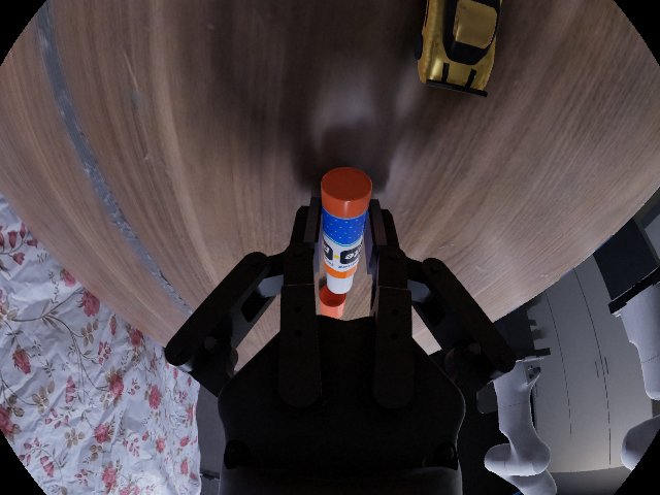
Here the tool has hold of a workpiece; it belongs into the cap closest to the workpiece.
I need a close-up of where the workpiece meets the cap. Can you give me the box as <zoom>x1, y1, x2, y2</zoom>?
<zoom>270, 190, 410, 330</zoom>
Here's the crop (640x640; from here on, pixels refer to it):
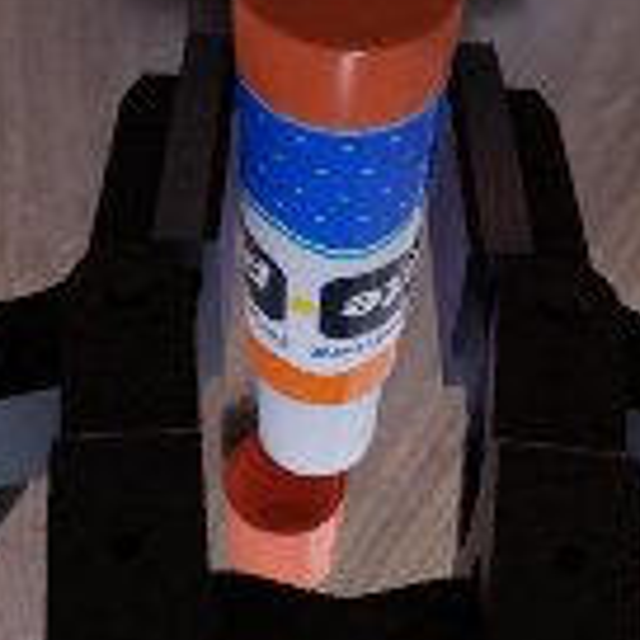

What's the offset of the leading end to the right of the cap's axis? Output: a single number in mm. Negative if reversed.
+5.3

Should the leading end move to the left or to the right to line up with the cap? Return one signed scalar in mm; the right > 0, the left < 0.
-5.3

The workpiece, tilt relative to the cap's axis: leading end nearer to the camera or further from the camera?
Further

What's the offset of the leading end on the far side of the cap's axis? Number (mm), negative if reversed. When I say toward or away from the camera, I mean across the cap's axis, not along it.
-2.6

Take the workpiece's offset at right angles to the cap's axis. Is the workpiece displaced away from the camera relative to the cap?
No
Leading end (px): (316, 423)
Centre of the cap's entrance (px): (285, 479)
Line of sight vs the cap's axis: 25°
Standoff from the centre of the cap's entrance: 29.5 mm
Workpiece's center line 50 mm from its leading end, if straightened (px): (328, 258)
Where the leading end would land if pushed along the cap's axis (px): (311, 492)
